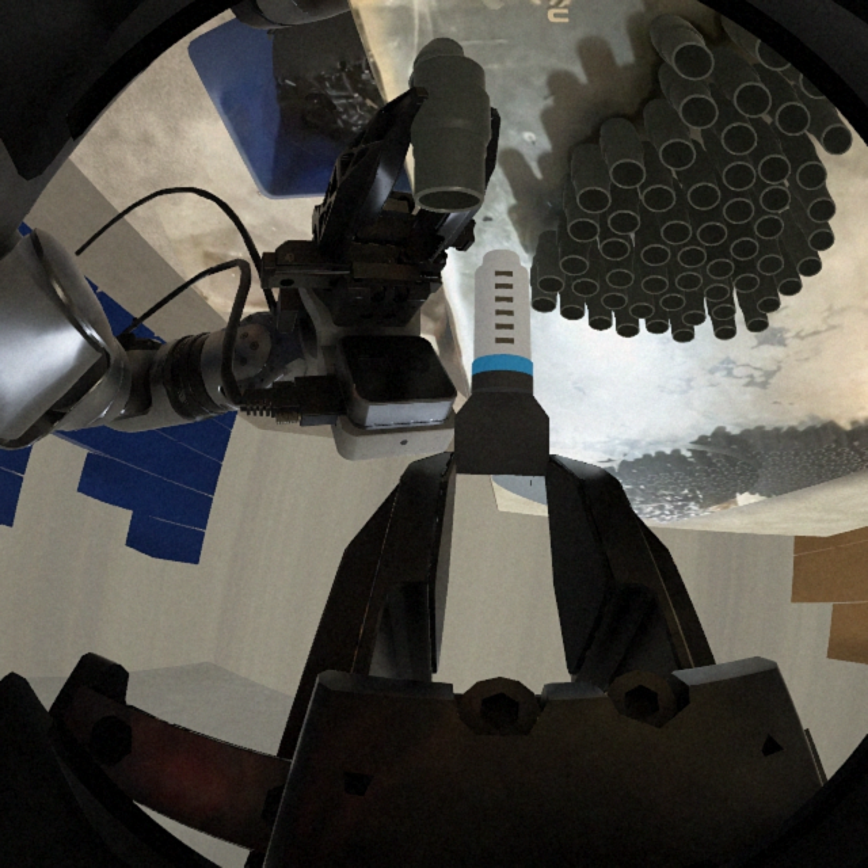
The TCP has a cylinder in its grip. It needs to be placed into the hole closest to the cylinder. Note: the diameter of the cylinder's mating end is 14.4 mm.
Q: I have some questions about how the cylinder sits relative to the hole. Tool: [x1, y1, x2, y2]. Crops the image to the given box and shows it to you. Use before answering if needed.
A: [330, 130, 660, 460]
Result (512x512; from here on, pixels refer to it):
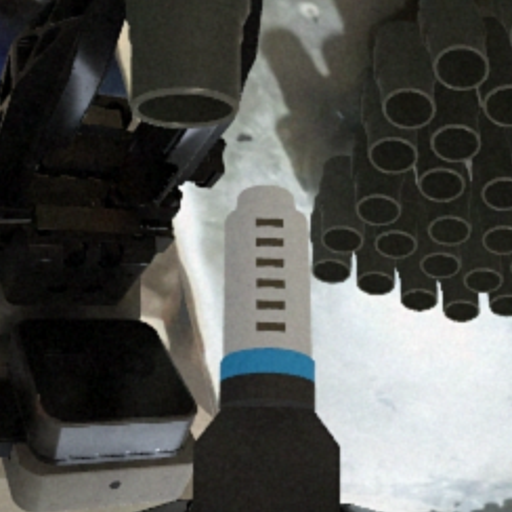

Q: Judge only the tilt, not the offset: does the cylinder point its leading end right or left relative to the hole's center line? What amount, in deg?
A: Right, 0.3 deg

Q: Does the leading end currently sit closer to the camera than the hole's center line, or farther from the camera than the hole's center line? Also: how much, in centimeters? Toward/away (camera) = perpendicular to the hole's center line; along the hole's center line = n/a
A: Closer, 0.78 cm

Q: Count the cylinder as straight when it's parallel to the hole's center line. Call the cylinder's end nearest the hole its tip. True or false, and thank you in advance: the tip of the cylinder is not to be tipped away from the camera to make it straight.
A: True

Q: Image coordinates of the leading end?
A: (265, 199)

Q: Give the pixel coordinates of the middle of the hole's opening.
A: (185, 111)

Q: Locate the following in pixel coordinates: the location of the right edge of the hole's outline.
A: (233, 111)

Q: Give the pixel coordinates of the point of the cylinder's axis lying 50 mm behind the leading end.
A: (266, 484)

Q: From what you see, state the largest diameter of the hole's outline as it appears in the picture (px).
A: 96 px

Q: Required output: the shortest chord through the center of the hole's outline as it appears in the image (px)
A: 32 px

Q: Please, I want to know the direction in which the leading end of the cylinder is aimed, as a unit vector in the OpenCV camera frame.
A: [0.04, -0.99, 0.11]

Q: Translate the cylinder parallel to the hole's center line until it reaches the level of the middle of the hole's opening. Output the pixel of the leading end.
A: (263, 97)

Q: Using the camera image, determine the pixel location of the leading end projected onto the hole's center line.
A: (185, 207)

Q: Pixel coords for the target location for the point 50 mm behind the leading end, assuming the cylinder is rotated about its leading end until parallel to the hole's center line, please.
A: (262, 480)
